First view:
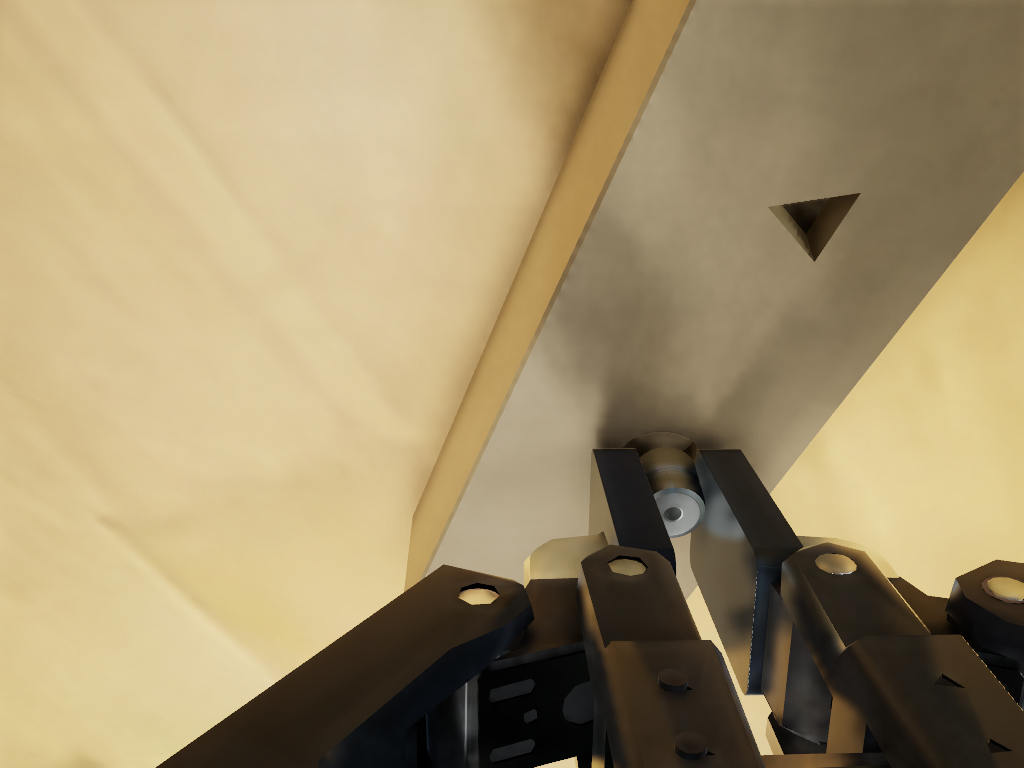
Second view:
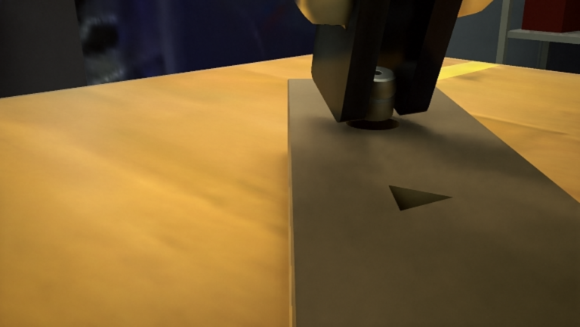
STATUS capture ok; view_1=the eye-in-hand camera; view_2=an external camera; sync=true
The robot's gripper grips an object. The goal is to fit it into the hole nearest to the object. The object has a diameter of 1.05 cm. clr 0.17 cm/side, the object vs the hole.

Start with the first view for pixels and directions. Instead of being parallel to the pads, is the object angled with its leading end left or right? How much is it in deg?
0°

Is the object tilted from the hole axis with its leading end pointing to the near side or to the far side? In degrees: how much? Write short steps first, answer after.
Leading end at (663, 472)
10 mm back along its center line: (672, 510)
If it were straight, that would be at (668, 520)
The difference has a component of 8.1 px to the near side
At about 4.04 px/mm, that's 8.1 / 4.04 = 2.0 mm
Its back end leans asin(2.0 / 10) = 12° that way, so its leading end points to the far side
=> 12° to the far side

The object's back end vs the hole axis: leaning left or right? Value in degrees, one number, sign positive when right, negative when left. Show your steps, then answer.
Leading end at (663, 472)
10 mm back along its center line: (672, 510)
If it were straight, that would be at (668, 520)
The difference has a component of 5.0 px right
At about 6.46 px/mm, that's 5.0 / 6.46 = 0.8 mm
Its back end leans asin(0.8 / 10) = 5° that way, so its leading end points left
=> 5

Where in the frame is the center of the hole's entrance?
(658, 460)

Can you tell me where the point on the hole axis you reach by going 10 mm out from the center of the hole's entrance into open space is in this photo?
(663, 507)

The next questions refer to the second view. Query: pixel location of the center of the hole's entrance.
(372, 123)

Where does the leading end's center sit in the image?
(372, 112)

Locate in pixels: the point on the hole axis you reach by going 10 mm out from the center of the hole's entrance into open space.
(374, 84)

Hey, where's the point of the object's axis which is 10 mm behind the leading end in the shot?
(376, 76)

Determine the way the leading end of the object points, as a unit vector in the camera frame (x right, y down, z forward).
[-0.03, 0.86, 0.52]

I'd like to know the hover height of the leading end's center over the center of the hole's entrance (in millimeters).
2.8

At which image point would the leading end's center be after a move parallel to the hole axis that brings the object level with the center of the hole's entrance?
(371, 123)

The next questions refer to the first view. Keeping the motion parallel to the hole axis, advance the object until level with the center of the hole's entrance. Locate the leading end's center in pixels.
(661, 459)
